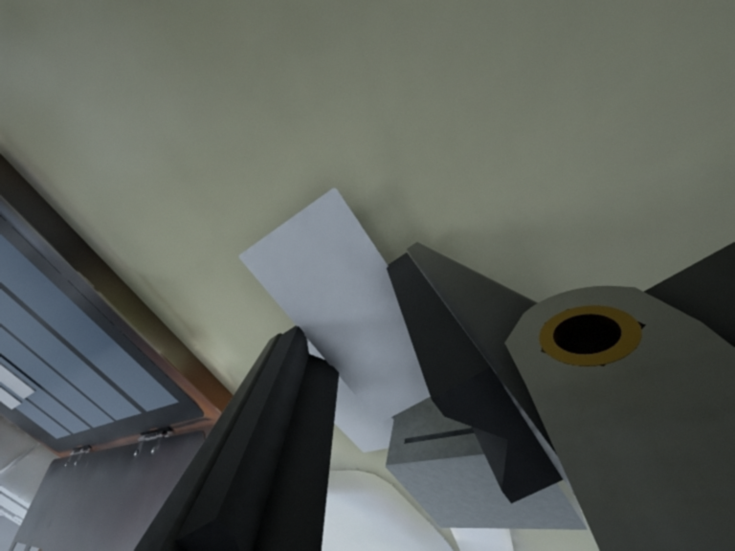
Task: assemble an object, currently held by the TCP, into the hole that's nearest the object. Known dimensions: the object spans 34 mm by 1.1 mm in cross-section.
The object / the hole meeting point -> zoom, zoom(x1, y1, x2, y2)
zoom(260, 200, 570, 510)
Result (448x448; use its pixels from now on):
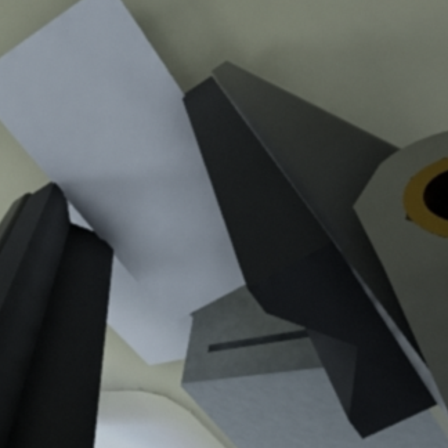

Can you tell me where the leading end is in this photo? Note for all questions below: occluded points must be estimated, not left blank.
(230, 290)

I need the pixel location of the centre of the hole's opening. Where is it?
(268, 339)

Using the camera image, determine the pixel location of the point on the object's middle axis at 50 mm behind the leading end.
(110, 131)

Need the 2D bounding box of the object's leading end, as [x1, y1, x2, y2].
[171, 255, 293, 323]

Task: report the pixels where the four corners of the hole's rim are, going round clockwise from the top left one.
(208, 344), (338, 324), (339, 332), (207, 352)

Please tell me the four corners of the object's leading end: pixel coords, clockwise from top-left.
(171, 319), (291, 255), (293, 258), (171, 323)

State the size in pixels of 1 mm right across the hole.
4.1

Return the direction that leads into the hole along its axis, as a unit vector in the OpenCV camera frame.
[0.56, 0.78, 0.26]

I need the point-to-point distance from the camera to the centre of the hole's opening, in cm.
11.6 cm

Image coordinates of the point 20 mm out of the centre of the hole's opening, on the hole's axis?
(226, 285)

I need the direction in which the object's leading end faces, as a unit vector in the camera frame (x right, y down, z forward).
[0.55, 0.79, 0.27]

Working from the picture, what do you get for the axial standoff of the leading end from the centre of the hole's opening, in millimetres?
16.1 mm

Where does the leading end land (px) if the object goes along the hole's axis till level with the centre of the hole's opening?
(263, 332)

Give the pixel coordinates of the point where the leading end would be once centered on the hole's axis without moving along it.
(235, 296)

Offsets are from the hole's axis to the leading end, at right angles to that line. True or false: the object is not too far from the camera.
False

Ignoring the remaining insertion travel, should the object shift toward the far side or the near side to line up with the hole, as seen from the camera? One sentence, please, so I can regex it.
It should shift toward the near side.

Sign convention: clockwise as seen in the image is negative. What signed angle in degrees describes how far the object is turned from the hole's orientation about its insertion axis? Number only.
19

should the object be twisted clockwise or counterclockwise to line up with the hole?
clockwise

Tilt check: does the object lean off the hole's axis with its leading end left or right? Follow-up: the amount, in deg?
left, 1 deg

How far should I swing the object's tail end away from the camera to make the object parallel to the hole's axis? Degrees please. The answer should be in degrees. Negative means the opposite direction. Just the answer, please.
1
